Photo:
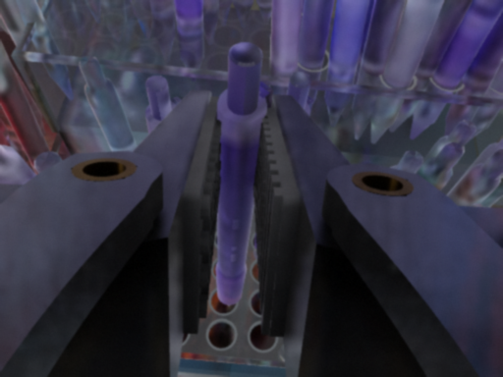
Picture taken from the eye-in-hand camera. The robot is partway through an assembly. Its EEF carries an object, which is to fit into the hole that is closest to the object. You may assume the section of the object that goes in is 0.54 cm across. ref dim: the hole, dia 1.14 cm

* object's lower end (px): (228, 304)
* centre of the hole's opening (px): (223, 300)
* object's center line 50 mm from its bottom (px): (231, 262)
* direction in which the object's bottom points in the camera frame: [-0.06, 0.52, 0.85]
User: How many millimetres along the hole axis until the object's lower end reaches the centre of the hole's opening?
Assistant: Can't tell exactly from nearly end-on: probably 0 to 14 mm. A look from the side would help.
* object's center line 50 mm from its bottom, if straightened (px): (230, 267)
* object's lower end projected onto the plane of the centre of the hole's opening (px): (228, 306)
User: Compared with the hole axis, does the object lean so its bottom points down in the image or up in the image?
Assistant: down
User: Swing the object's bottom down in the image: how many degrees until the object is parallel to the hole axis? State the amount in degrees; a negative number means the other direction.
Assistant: -2
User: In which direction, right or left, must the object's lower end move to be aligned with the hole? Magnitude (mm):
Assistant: left, 2.3 mm
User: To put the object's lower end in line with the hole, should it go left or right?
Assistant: left
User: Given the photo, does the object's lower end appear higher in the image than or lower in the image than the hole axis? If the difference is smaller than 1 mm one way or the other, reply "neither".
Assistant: lower
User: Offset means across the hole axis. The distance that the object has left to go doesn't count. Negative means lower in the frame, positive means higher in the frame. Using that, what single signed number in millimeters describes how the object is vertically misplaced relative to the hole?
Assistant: -2.5 mm
